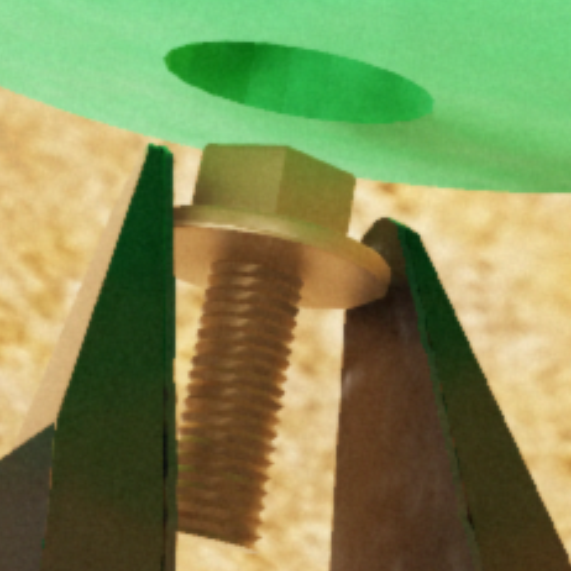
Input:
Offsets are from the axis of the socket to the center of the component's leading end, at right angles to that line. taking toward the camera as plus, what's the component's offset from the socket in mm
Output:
-1.7 mm
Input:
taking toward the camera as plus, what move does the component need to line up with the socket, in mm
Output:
+1.7 mm
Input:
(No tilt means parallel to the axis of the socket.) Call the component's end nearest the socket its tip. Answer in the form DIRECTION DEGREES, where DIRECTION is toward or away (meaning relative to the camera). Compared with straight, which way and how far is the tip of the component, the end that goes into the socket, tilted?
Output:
away 9
